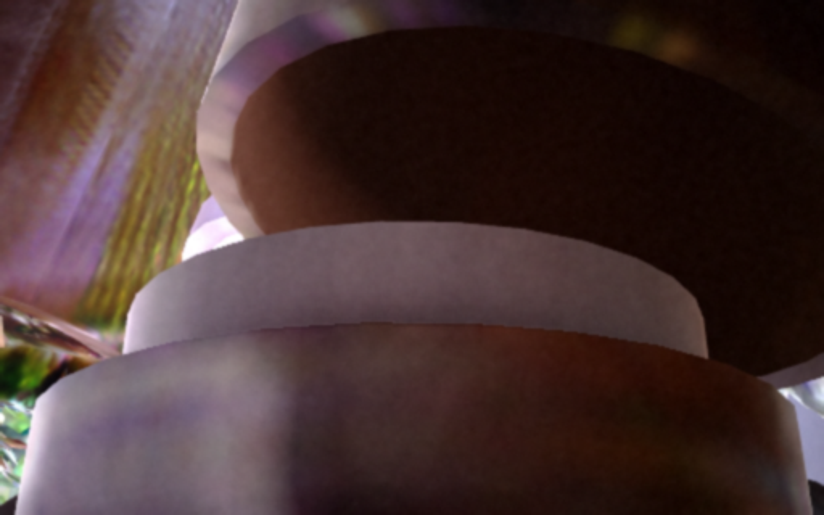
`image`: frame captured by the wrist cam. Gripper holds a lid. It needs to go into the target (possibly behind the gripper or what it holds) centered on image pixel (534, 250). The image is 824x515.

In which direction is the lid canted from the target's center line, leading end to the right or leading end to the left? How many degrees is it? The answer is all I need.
Left, 15°
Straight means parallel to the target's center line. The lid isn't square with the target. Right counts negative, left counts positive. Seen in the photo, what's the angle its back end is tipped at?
-15°
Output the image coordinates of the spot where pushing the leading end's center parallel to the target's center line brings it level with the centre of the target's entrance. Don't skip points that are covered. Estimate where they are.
(437, 269)
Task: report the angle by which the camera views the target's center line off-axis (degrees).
61°
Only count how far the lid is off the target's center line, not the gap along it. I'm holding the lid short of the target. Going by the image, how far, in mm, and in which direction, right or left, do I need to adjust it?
10.5 mm, right
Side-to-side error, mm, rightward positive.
-10.5 mm
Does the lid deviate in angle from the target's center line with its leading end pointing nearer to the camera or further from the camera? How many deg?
Nearer, 3°
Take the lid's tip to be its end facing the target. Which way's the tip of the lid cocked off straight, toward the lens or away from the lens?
Toward
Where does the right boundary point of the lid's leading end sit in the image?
(690, 351)
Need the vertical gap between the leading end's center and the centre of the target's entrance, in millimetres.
10.6 mm
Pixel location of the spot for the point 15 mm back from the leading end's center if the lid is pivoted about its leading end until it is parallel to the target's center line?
(380, 465)
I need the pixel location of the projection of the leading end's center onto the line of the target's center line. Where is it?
(514, 333)
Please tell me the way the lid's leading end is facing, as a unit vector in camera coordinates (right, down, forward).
[0.01, -0.91, 0.41]
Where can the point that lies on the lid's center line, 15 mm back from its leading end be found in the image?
(414, 472)
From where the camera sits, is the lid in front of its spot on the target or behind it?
behind
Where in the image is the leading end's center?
(415, 345)
